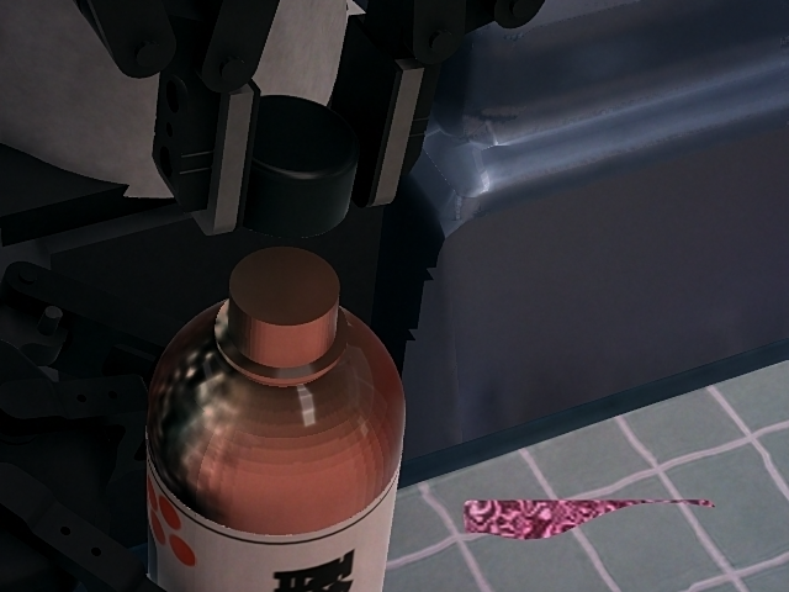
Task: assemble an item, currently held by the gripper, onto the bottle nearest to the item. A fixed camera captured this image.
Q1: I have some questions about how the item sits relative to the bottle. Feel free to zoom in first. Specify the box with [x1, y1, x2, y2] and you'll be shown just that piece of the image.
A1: [150, 110, 440, 400]
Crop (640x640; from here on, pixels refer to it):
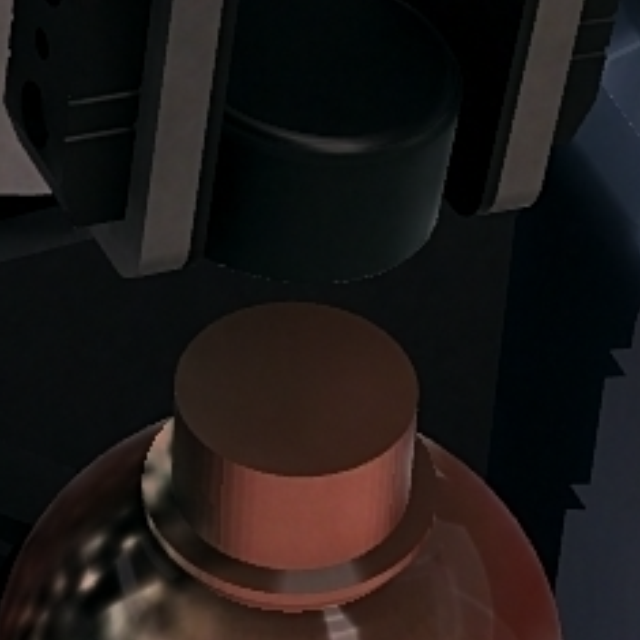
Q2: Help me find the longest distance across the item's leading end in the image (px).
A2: 311
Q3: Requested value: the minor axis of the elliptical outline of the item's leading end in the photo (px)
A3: 189
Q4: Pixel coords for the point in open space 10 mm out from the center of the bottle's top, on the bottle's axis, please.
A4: (301, 318)
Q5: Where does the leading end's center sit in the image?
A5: (284, 185)
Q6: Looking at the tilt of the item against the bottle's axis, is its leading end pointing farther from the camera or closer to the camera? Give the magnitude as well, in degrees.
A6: 5 deg closer
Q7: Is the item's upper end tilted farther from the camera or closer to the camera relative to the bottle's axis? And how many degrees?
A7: 5 deg farther
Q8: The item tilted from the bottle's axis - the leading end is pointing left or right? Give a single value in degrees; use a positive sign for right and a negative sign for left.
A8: -6
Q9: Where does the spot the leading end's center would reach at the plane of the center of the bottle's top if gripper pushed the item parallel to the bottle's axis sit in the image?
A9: (274, 363)
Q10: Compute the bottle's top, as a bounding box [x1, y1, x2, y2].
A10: [174, 302, 419, 476]
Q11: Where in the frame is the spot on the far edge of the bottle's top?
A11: (301, 301)
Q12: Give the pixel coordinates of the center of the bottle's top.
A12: (296, 387)
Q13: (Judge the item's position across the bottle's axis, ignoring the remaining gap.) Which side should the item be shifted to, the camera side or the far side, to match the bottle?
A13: The camera side, 3.3 mm.
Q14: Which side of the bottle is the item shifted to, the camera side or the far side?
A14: The far side, 3.3 mm.
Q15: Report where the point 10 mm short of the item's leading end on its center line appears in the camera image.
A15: (301, 104)
